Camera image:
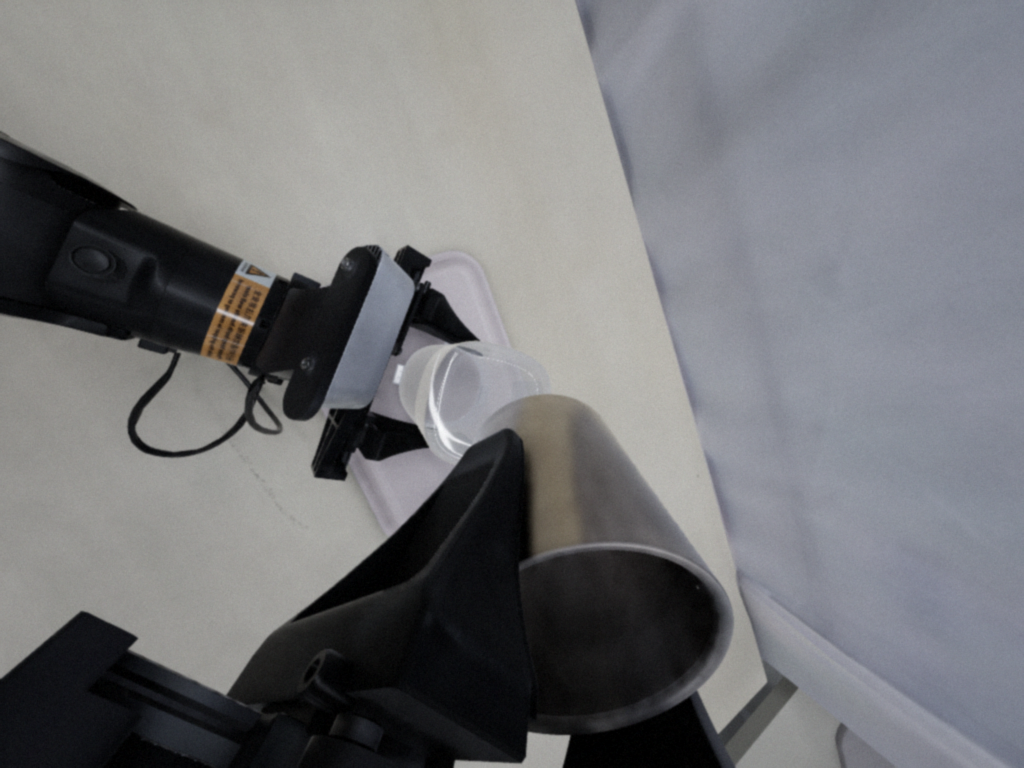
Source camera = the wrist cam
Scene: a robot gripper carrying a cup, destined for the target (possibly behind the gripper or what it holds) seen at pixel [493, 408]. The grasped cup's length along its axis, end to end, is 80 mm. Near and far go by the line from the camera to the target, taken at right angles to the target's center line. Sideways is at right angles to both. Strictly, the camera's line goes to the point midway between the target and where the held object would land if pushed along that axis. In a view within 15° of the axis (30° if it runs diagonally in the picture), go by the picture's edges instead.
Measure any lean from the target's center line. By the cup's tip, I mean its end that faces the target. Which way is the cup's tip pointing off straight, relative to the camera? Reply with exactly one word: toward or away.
away
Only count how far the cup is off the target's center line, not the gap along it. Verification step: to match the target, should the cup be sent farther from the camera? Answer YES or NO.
NO
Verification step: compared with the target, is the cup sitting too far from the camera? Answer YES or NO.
YES
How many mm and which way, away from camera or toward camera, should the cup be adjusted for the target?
27.9 mm toward the camera.
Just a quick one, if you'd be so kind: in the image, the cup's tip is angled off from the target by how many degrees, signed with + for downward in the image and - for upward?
-23°
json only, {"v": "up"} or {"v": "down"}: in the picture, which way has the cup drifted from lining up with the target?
{"v": "down"}
